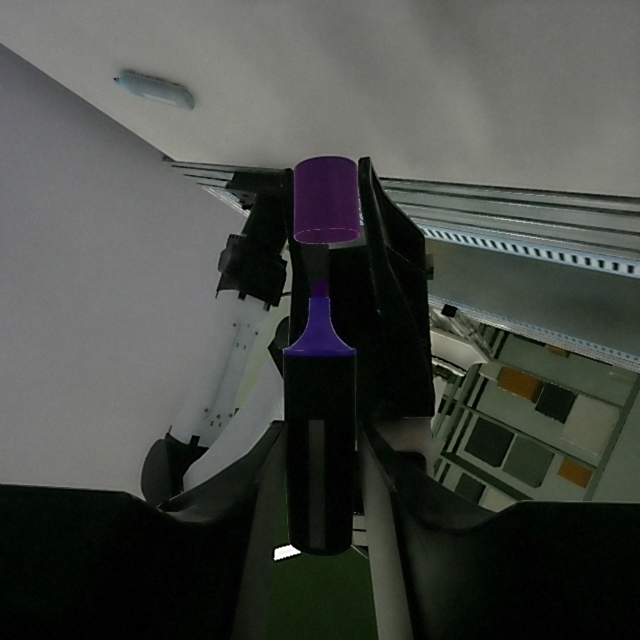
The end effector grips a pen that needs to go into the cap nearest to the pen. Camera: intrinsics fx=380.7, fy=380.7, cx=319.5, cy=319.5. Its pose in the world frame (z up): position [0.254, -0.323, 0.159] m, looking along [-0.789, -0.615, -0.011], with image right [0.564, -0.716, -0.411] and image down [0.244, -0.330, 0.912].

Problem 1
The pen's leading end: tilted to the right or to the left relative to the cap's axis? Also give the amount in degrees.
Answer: right, 0.8°

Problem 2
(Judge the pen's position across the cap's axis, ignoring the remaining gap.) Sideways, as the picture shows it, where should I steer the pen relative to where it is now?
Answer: Further right

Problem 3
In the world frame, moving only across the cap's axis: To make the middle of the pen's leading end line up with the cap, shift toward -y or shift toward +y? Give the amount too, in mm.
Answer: -y, 7 mm

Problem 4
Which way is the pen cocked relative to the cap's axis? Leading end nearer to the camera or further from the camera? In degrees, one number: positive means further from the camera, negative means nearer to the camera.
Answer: -10.0

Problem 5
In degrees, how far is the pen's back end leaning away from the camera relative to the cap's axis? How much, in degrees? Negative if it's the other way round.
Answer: 10.0

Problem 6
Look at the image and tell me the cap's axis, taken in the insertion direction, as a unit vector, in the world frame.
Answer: [-0.38, 0.24, -0.90]

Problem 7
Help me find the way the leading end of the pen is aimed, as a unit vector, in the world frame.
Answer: [-0.24, 0.34, -0.91]

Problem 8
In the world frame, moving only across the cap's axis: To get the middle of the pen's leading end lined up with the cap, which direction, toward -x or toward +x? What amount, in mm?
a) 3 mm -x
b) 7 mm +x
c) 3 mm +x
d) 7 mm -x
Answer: a

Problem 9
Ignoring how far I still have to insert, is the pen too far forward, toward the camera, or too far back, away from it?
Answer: It's too far forward.

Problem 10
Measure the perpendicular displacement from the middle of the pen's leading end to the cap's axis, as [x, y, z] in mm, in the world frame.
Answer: [-3.2, -6.9, -0.5]

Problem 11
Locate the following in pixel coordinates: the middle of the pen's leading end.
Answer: (319, 280)

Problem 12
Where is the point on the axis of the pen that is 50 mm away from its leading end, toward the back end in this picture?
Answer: (320, 412)

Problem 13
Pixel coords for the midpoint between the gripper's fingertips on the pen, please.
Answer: (320, 415)

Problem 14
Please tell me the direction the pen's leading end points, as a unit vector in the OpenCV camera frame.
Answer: [0.00, -1.00, -0.01]

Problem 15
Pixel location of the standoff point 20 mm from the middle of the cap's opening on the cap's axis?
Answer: (328, 284)

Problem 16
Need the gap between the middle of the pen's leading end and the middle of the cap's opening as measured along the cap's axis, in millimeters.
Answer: 20 mm

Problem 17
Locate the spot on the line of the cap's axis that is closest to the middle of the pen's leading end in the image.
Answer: (328, 284)

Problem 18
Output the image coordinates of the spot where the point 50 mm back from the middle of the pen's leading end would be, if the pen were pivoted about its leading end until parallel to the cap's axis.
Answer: (321, 416)

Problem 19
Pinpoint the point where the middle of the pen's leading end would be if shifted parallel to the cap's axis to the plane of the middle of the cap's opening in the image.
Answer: (318, 229)
